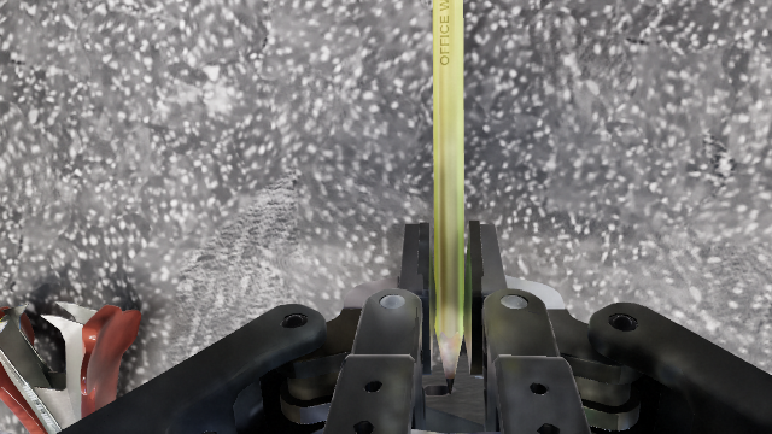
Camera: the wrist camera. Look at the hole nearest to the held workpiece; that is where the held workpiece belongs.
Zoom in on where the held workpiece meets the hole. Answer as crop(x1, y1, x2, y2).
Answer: crop(390, 274, 550, 434)
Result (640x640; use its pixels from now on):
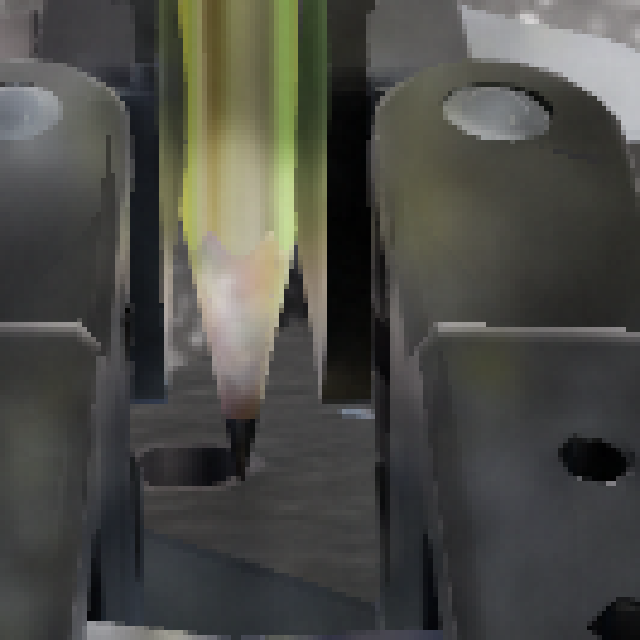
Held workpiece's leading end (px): (241, 479)
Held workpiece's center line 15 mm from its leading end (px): (240, 258)
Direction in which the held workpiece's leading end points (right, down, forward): [0.01, 1.00, 0.07]
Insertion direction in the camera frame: [0.07, 1.00, 0.06]

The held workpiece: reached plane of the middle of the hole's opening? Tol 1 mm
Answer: Yes
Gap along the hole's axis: 0.0001 m
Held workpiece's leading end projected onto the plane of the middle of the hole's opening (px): (241, 480)
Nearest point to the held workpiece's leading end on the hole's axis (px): (187, 464)

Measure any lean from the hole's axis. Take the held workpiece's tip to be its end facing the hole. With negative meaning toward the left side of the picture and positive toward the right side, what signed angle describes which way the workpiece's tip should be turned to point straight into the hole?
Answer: +3.4°

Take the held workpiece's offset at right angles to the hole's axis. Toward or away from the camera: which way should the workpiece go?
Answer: Away from the camera

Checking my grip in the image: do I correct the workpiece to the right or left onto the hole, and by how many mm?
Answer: Left, 3.6 mm
